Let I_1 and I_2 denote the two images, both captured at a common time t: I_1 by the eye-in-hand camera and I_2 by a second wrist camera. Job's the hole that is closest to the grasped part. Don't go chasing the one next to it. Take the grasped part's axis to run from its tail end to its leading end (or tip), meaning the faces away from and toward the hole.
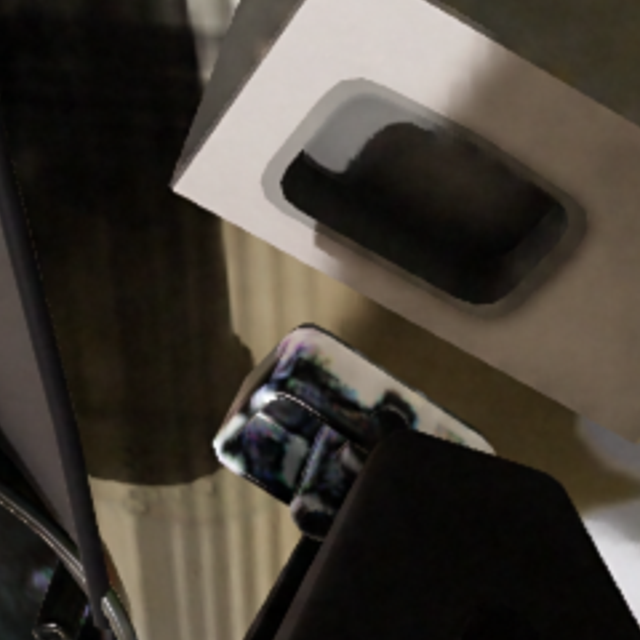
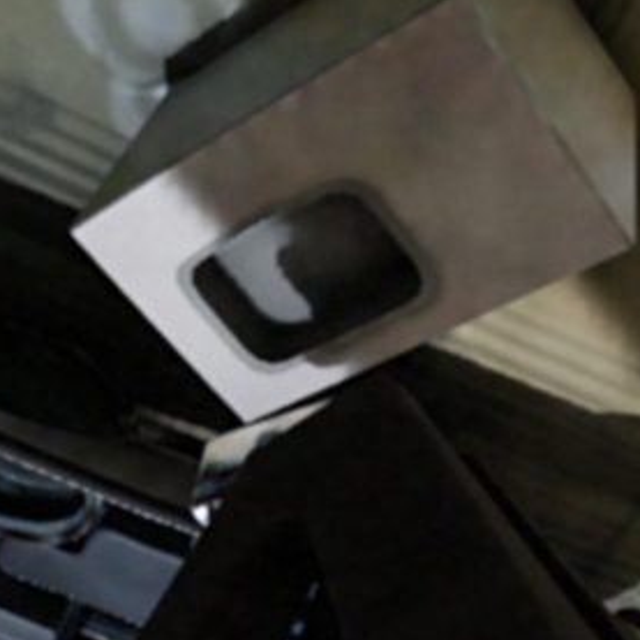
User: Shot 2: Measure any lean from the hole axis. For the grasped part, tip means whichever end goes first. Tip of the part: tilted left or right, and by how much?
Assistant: Right by 1.7°
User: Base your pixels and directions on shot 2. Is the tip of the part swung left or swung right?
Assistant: It's swung right.
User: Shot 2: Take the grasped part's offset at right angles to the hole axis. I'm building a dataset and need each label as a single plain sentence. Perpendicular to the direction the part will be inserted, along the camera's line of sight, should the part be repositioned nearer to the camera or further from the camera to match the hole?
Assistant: It should be repositioned nearer to the camera.
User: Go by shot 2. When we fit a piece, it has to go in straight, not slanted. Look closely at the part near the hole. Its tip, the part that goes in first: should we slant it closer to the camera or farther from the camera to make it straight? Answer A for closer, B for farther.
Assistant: B
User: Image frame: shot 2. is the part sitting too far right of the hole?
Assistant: yes
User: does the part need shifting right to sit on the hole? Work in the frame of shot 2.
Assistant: no
